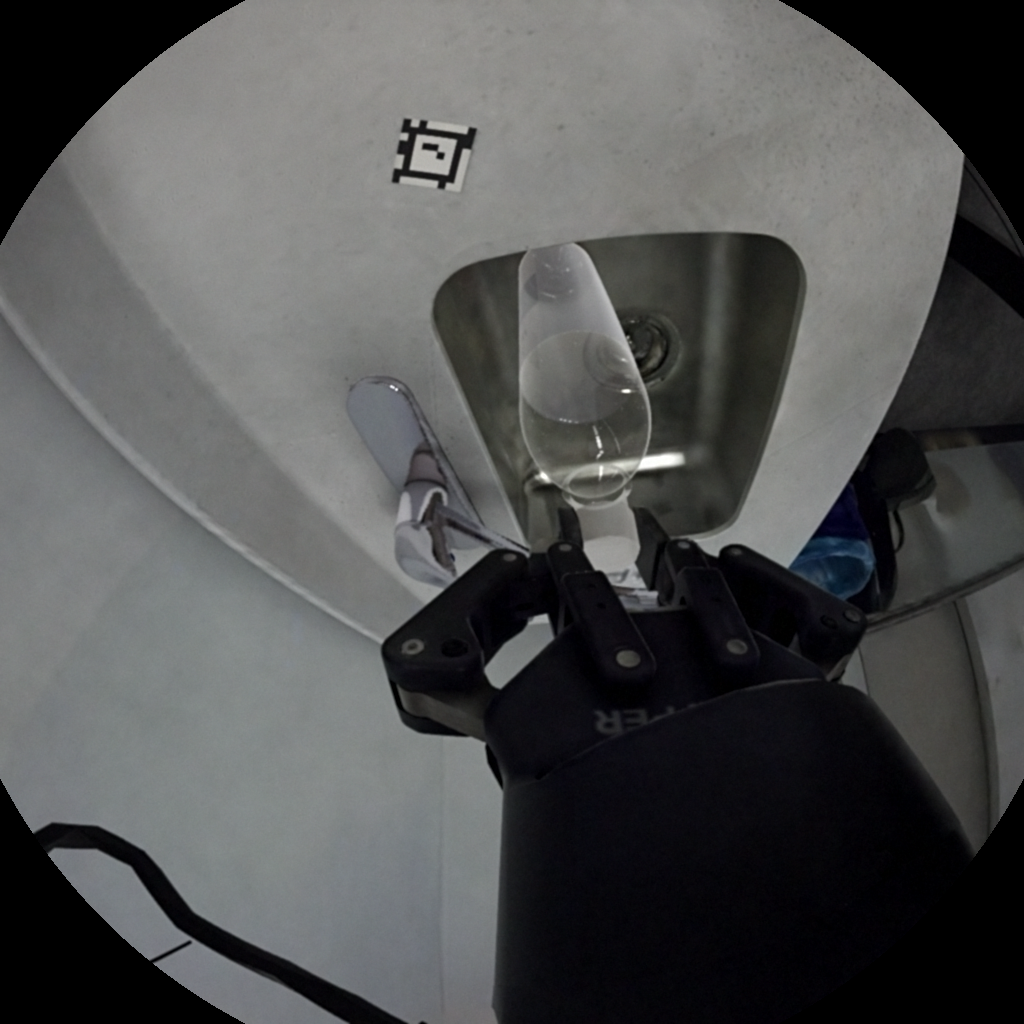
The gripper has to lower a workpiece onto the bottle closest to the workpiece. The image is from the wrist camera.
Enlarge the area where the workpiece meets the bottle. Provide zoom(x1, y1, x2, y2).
zoom(530, 390, 680, 540)
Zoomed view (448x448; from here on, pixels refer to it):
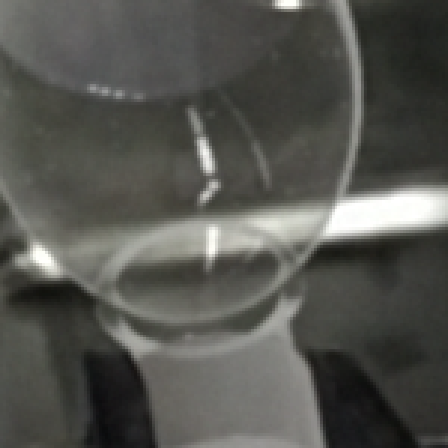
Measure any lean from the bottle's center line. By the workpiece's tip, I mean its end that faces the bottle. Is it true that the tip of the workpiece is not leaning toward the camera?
Yes
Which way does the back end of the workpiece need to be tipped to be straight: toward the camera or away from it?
The back end needs to be tipped away from the camera.
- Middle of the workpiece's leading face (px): (213, 395)
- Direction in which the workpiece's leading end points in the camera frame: [0.02, -0.79, 0.62]
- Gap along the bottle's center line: 18 mm
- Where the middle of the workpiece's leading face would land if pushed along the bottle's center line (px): (200, 300)
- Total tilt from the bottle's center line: 4 deg
